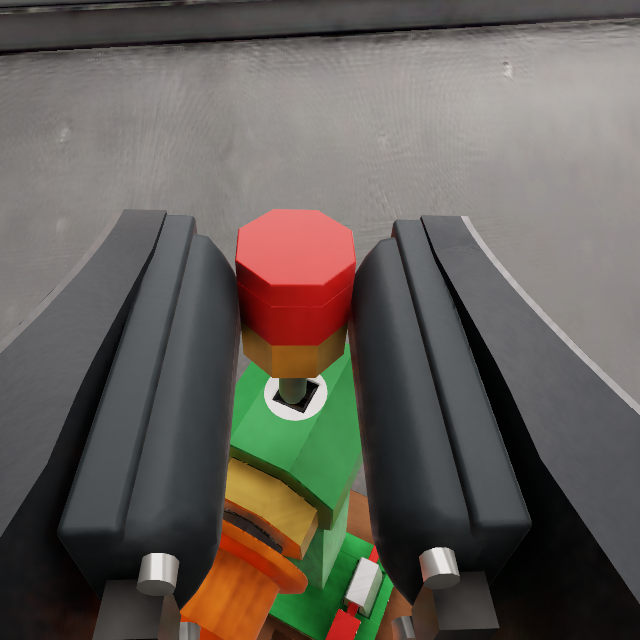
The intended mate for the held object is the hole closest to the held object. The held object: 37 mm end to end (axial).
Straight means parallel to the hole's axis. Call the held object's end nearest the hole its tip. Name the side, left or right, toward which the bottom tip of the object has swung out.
left
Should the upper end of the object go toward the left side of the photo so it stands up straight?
Yes
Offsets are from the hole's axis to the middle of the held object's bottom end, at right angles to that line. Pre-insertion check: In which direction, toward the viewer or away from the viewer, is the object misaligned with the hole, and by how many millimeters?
Toward the viewer, 5.4 mm
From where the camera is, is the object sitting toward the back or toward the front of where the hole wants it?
front
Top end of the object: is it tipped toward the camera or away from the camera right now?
away
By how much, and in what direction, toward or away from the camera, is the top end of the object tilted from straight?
4° away from the camera
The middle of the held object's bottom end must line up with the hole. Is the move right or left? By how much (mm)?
Right, 0.8 mm
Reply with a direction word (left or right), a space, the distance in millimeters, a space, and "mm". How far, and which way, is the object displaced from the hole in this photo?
left 0.8 mm
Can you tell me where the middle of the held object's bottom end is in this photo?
(292, 396)
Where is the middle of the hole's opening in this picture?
(295, 391)
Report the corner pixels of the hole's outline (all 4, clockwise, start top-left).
(289, 373), (317, 385), (302, 411), (273, 398)
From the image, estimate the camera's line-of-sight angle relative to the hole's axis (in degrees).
30 degrees
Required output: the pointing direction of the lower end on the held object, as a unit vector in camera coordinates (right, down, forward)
[-0.05, 0.67, 0.74]
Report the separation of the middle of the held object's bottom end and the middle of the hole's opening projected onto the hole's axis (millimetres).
7.7 mm
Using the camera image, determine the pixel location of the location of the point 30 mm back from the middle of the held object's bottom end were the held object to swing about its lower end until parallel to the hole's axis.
(283, 291)
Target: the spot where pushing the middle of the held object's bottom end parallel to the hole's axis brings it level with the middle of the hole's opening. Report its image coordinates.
(294, 415)
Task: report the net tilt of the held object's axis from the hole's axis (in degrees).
5 degrees
